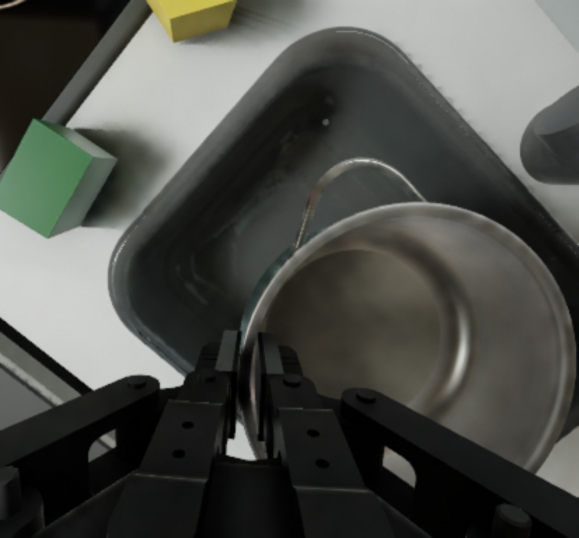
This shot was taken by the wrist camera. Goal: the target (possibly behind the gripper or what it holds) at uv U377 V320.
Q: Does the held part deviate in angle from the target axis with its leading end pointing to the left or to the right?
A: left
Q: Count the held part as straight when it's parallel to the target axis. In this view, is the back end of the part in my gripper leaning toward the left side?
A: No
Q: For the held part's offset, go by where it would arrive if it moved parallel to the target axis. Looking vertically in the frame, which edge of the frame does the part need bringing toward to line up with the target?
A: The top edge
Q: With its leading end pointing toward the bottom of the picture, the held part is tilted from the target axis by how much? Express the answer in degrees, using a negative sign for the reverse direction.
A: 8
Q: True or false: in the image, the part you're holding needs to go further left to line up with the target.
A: False
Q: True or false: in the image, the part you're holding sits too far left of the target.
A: True
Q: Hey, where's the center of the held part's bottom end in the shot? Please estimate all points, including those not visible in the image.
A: (353, 339)
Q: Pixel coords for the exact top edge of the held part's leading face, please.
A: (355, 235)
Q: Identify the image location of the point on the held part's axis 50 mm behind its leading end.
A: (408, 376)
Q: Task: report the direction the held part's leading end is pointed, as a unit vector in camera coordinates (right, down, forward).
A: [-0.07, -0.09, 0.99]
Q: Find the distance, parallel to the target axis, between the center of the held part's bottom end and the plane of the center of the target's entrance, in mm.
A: 9.6 mm
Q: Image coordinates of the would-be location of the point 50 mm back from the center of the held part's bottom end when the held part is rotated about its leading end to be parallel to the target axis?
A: (394, 395)
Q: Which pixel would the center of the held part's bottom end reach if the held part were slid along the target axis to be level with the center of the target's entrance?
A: (347, 331)
